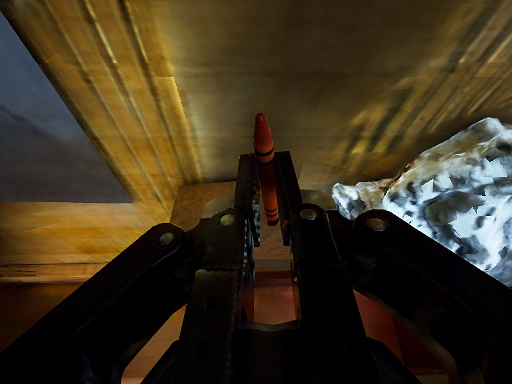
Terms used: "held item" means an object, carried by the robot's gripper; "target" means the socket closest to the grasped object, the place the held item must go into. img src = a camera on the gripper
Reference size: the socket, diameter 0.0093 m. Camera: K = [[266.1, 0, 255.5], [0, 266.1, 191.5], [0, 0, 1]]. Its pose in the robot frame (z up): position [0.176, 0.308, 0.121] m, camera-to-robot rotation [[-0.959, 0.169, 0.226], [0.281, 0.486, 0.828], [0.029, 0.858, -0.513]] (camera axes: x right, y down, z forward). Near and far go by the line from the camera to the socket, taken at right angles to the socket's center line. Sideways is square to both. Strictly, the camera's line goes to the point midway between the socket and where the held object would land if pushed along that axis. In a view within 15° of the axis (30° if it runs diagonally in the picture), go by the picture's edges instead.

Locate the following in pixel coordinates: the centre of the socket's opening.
(272, 220)
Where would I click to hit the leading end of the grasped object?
(271, 216)
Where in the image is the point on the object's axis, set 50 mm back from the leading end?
(266, 171)
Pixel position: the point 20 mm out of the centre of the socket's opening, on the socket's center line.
(264, 207)
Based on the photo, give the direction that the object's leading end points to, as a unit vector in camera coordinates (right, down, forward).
[0.10, 0.50, 0.86]
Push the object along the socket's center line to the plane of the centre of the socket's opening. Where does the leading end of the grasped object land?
(277, 225)
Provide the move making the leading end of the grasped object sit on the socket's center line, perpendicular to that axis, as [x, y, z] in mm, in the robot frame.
[3.1, 0.0, -4.5]
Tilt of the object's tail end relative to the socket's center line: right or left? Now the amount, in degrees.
Right, 9°
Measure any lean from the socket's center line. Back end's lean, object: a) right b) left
a
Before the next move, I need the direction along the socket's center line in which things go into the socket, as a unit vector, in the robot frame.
[0.00, 1.00, 0.00]
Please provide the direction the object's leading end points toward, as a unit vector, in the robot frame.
[0.18, 0.98, -0.01]
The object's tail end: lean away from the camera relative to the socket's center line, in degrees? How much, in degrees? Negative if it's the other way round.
-5
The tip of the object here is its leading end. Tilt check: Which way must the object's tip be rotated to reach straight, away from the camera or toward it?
The tip must be rotated 5° toward the camera.
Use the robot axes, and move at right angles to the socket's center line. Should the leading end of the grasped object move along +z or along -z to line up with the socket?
-z
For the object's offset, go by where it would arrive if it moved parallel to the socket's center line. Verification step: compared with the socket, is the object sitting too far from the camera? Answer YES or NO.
NO
